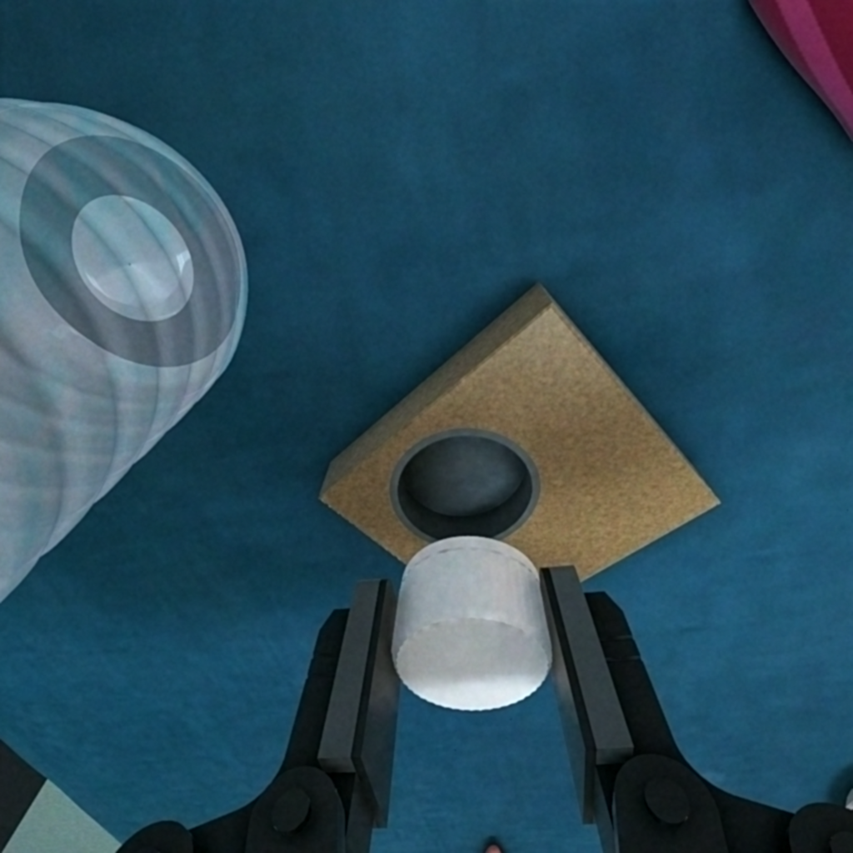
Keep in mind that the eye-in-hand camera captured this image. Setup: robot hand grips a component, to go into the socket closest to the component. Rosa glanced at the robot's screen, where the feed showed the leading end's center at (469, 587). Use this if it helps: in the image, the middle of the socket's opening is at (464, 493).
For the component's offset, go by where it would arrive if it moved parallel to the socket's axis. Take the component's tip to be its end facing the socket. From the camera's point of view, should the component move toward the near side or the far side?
Toward the near side.

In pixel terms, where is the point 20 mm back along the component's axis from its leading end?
(472, 666)

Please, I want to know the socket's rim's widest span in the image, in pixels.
135 px

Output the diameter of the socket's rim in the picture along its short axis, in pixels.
107 px

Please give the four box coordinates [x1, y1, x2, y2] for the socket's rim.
[397, 435, 532, 543]

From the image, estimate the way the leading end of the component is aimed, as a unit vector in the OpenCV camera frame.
[0.04, -0.51, 0.86]

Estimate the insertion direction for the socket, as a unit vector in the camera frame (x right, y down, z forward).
[0.03, -0.50, 0.86]

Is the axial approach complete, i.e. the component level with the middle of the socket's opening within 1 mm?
no

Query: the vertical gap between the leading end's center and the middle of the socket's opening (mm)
28.7 mm

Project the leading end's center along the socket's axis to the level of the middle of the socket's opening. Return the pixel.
(464, 507)

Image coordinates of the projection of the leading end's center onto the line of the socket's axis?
(469, 571)
